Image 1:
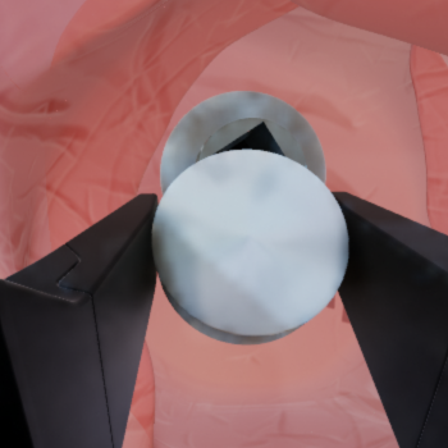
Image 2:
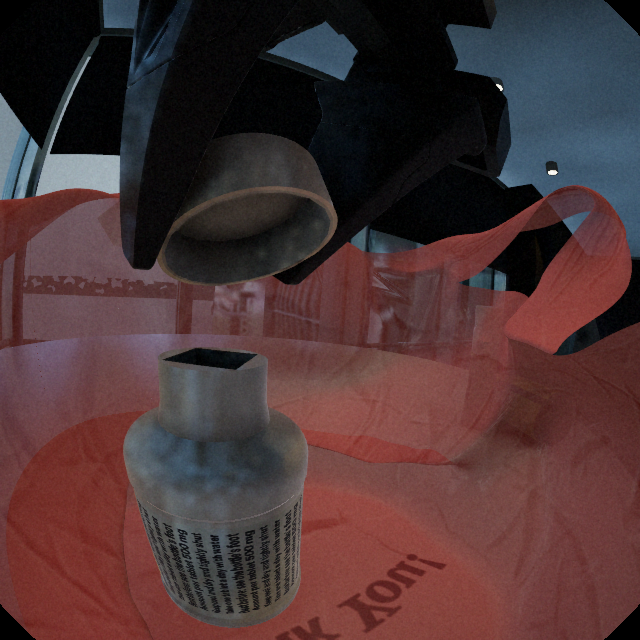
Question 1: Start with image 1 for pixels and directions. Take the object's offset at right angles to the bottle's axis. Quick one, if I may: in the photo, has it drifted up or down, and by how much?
Down, 19.3 mm
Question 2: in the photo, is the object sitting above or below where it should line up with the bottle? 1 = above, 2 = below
2
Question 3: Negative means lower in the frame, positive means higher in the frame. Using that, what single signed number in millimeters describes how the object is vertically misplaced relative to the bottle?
-19.3 mm
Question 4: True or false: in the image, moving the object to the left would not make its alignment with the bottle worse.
False
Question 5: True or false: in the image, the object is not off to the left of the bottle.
False
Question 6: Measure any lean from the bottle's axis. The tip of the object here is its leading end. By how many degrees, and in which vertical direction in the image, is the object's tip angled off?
25° down
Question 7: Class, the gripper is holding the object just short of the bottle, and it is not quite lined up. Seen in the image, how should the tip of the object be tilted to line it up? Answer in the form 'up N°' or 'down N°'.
up 25°
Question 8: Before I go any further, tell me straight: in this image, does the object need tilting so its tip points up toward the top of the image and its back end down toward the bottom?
Yes
